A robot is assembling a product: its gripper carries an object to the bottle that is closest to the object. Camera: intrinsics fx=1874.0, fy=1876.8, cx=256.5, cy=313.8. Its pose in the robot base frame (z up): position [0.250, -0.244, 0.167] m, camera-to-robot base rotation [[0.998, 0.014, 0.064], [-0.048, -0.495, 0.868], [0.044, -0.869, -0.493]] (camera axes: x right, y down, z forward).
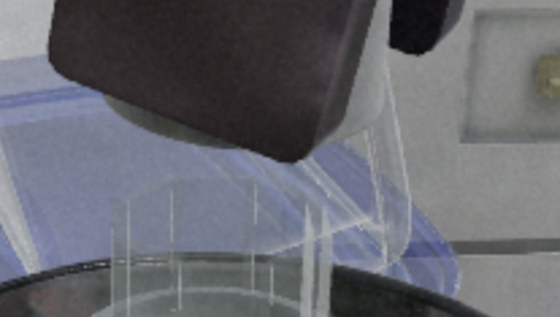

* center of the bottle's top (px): [220, 218]
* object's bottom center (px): [241, 94]
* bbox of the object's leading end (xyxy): [99, 41, 382, 153]
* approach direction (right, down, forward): [-0.04, 0.87, 0.49]
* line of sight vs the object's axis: 67°
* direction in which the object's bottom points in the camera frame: [-0.07, 0.87, 0.49]
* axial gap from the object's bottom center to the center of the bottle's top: 6 mm
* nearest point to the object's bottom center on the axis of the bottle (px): [223, 150]
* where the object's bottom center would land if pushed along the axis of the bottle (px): [238, 159]
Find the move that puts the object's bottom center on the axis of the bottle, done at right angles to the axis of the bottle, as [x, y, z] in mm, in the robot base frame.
[-1.8, -11.0, 0.0]
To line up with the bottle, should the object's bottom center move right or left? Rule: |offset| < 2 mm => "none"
none
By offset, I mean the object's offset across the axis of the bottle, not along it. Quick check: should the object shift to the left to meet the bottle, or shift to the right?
It should shift to the left.
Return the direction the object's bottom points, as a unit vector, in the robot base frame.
[-0.03, 0.00, -1.00]
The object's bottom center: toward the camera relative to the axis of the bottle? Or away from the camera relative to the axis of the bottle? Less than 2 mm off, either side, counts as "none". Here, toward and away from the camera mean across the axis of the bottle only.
away
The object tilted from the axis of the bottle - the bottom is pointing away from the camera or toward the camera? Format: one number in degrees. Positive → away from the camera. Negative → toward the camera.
0
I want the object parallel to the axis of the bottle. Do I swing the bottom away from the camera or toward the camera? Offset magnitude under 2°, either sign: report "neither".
neither
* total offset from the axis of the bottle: 11 mm
